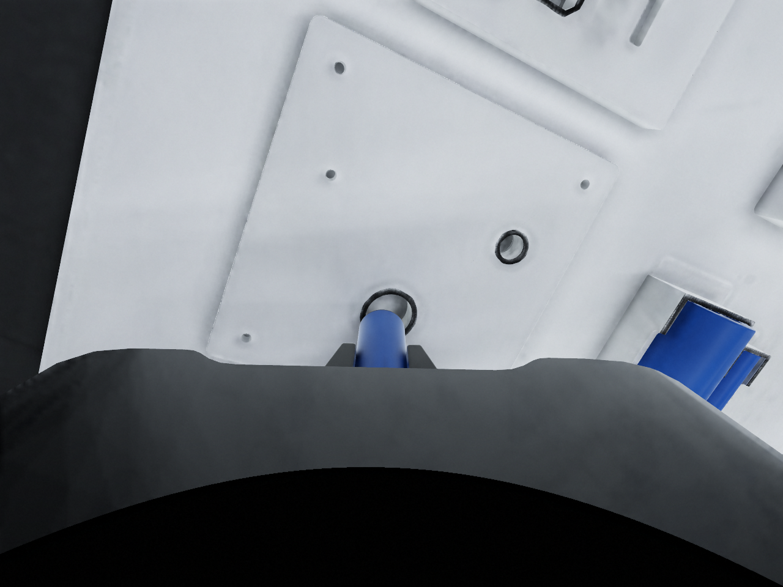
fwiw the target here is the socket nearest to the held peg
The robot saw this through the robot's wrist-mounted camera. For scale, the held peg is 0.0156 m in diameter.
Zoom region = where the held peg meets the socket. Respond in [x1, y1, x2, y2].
[320, 260, 450, 390]
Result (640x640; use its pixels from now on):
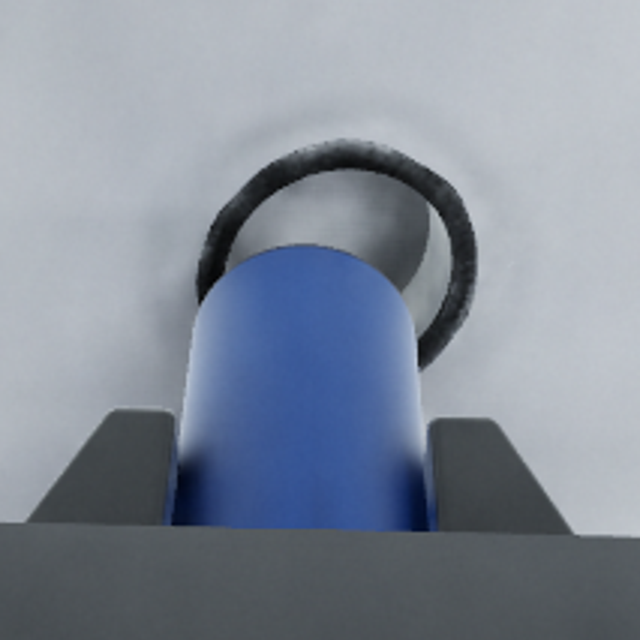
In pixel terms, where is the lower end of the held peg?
[304, 343]
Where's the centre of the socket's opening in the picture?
[339, 277]
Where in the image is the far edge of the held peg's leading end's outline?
[341, 436]
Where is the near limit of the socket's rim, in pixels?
[299, 178]
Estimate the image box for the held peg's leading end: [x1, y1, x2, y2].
[193, 241, 415, 441]
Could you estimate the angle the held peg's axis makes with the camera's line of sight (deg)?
26.1°
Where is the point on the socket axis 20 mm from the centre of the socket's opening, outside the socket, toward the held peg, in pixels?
[399, 411]
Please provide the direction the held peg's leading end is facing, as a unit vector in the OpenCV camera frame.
[-0.01, -0.37, 0.93]
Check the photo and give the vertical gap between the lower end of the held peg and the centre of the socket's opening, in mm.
6 mm
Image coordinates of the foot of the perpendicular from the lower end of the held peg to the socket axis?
[355, 313]
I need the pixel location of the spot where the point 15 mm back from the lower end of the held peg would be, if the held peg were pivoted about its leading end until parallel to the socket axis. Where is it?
[345, 449]
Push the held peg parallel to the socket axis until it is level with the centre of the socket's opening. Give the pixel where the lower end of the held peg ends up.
[289, 306]
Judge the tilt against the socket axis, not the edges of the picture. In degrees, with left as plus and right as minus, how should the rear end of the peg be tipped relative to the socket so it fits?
-9.6°
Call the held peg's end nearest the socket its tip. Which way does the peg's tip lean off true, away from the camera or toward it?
Away
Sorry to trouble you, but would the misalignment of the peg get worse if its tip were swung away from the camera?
Yes
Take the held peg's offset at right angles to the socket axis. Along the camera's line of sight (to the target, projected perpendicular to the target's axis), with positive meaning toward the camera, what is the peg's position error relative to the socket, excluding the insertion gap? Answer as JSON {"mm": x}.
{"mm": -1}
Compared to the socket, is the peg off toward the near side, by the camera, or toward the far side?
Toward the far side, 1 mm.
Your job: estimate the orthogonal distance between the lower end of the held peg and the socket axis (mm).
4 mm
